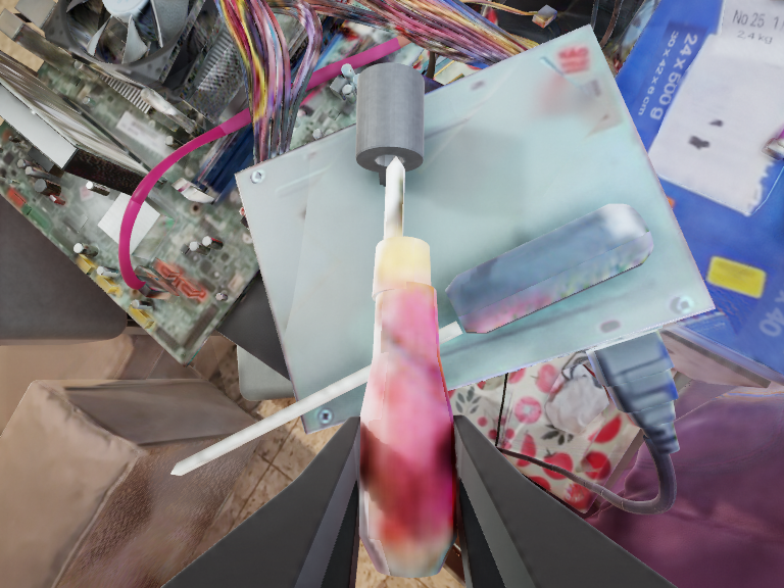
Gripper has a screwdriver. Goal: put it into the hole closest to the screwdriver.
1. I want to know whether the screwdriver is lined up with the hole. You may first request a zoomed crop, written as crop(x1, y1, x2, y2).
crop(340, 110, 520, 290)
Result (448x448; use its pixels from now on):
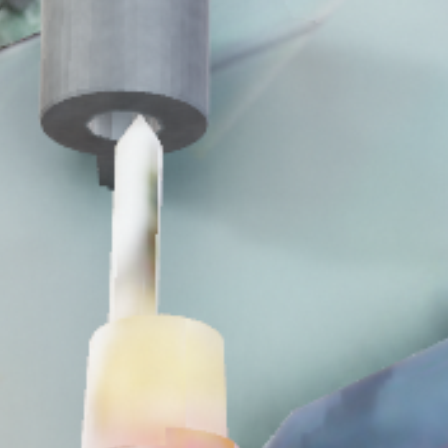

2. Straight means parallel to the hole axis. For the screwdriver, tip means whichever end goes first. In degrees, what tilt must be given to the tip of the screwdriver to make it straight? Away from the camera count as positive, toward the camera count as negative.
-14°

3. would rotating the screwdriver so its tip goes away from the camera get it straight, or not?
no

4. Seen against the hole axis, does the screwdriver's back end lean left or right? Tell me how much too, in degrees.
1° left

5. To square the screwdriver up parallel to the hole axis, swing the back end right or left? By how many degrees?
1° right

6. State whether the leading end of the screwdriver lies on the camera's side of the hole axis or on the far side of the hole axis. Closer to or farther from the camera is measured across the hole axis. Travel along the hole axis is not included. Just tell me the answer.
Camera's side

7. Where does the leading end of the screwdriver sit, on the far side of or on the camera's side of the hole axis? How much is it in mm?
9.2 mm to the camera's side

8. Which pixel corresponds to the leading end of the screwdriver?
[140, 113]

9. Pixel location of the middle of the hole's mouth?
[124, 126]

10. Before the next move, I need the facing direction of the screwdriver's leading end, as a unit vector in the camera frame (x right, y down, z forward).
[0.03, -0.94, 0.34]

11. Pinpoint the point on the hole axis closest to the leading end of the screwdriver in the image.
[123, 142]

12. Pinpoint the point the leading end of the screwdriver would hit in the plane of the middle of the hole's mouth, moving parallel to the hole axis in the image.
[140, 96]
